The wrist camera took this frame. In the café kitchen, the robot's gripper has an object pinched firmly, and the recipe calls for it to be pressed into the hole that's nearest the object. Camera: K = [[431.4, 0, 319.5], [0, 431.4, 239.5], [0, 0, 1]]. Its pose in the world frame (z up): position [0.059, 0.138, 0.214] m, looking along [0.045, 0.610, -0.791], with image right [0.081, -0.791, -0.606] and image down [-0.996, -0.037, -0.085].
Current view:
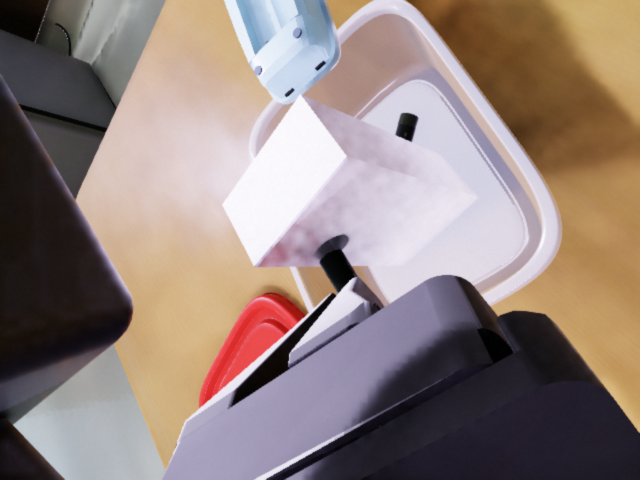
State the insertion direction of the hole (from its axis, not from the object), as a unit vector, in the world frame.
[0.74, 0.68, 0.00]

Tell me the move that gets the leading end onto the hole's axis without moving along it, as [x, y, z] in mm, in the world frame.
[1.6, -1.7, -0.8]

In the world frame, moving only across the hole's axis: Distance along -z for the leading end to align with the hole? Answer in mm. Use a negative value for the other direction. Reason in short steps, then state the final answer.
Move right ≈ 2.5 mm, along [0.60, -0.65, -0.46]
Move to the far side ≈ -0.4 mm, along [-0.31, 0.34, -0.89]
z: 2.5 × -0.46 + -0.4 × -0.89 = -0.8 mm
So: 0.8

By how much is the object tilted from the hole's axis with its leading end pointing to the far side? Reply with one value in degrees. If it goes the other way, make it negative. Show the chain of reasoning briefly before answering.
If it were straight, the object would be seen about 66° from end-on
It's seen about 73° from end-on
Its back end leans 73 - 66 = 7° to the far side, so its leading end points to the near side
So: -7

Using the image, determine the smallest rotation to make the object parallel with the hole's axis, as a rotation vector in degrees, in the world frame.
[-5, 5, 4]

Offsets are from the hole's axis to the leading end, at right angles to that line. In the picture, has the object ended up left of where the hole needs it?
Yes
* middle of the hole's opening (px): (332, 247)
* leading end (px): (328, 253)
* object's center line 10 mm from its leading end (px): (341, 274)
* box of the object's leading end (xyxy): [317, 245, 339, 260]
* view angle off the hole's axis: 65°
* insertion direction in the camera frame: [-0.48, -0.76, 0.45]
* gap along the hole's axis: 1.1 mm
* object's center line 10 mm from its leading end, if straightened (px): (340, 273)
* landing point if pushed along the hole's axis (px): (327, 251)
